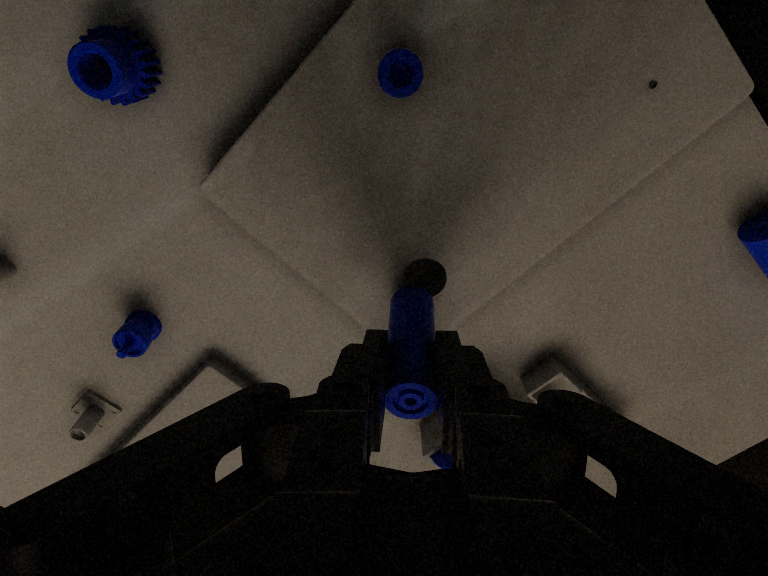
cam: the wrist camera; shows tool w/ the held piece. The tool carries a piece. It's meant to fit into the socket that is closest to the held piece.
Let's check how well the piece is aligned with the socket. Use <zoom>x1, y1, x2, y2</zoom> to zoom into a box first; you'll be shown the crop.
<zoom>330, 270, 530, 470</zoom>
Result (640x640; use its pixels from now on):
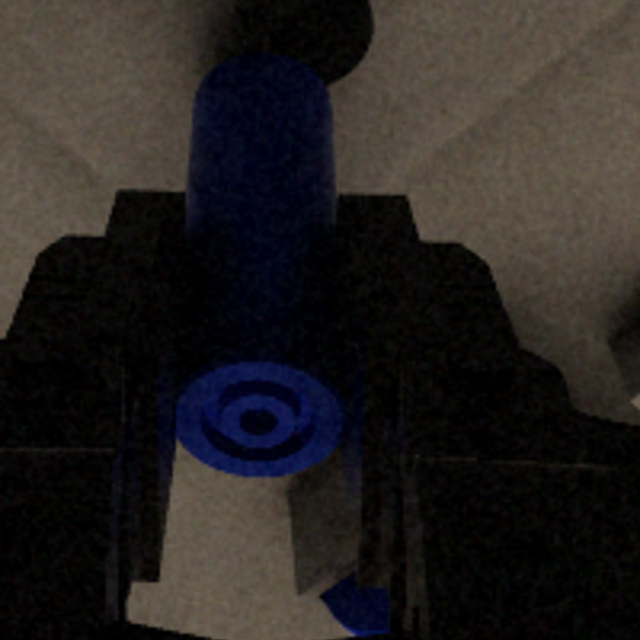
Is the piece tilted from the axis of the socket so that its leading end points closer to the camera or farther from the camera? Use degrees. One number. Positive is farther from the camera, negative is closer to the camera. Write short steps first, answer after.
Leading end at (262, 107)
30 mm back along its center line: (260, 282)
If it were straight, that would be at (276, 260)
The difference has a component of 21.1 px farther from the camera
At about 8.03 px/mm, that's 21.1 / 8.03 = 2.6 mm
Its rear end leans asin(2.6 / 30) = 5° that way, so its leading end points closer to the camera
=> -5
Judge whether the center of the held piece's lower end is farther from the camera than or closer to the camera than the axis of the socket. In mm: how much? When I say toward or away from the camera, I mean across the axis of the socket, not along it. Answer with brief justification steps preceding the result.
Leading end at (262, 107), socket at (301, 28)
Gap along the axis ≈ 5.2 mm
Pushed straight in, it lands at (260, 85)
Its miss has a component of 52.0 px farther from the camera
Scale that way ≈ 7.36 px/mm
Offset = 52.0 / 7.36 = 7.1 mm
=> 7.1 mm farther
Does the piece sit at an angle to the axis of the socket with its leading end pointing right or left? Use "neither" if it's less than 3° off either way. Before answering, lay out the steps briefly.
Leading end at (262, 107)
30 mm back along its center line: (260, 282)
If it were straight, that would be at (276, 260)
The difference has a component of 19.4 px left
At about 9.93 px/mm, that's 19.4 / 9.93 = 2.0 mm
Its rear end leans asin(2.0 / 30) = 4° that way, so its leading end points right
=> right
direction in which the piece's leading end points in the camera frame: [0.05, -0.56, 0.82]
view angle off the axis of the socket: 28°
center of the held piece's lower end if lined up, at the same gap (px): (304, 49)
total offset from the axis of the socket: 9.0 mm
